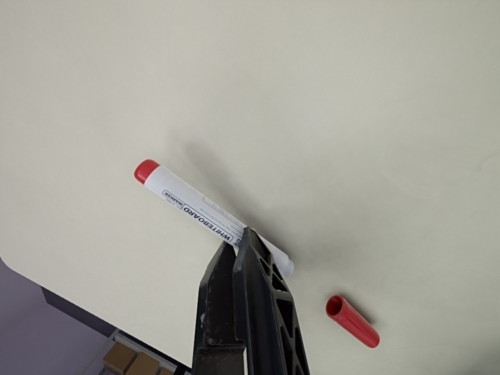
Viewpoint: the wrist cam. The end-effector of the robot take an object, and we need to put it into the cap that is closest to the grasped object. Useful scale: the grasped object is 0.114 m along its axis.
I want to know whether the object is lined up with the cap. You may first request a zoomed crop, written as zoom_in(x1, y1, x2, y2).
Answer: zoom_in(230, 220, 350, 340)
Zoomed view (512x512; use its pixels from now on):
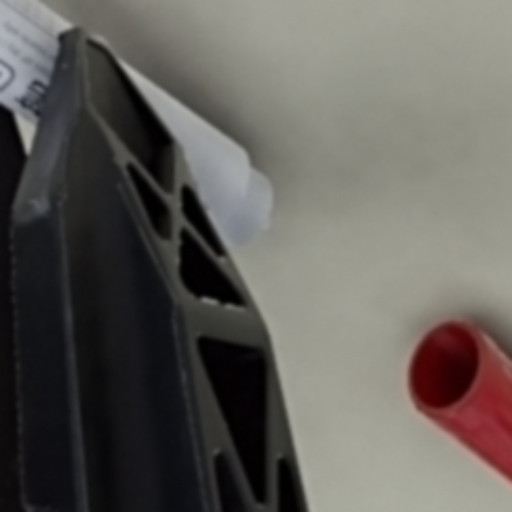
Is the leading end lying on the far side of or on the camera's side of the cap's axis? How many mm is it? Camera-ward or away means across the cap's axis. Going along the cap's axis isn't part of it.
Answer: far side, 3 mm
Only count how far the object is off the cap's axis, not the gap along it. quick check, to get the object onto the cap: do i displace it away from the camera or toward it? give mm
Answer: toward the camera, 3 mm
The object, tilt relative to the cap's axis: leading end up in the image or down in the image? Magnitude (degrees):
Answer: up, 5°
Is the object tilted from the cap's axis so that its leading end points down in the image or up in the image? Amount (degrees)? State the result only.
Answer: up, 5°
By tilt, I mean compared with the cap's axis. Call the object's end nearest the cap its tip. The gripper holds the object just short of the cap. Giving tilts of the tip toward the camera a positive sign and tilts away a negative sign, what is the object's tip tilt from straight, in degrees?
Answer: -8°
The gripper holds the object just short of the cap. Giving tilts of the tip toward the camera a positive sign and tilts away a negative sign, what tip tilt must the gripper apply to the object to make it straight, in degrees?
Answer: +8°
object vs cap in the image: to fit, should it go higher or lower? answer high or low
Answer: high
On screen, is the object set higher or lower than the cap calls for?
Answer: lower
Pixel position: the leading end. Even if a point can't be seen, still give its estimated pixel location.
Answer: (267, 224)
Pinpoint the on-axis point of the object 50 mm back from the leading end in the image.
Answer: (14, 47)
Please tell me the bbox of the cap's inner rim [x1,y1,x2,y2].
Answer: [412, 326, 479, 408]
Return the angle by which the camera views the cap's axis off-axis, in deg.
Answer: 51°
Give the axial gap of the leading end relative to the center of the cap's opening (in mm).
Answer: 35 mm
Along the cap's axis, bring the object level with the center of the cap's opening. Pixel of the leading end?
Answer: (428, 366)
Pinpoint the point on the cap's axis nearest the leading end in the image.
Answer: (280, 221)
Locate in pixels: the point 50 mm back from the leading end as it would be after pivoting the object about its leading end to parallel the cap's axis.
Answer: (28, 14)
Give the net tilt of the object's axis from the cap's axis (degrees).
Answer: 10°
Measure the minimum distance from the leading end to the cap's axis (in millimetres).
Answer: 3 mm
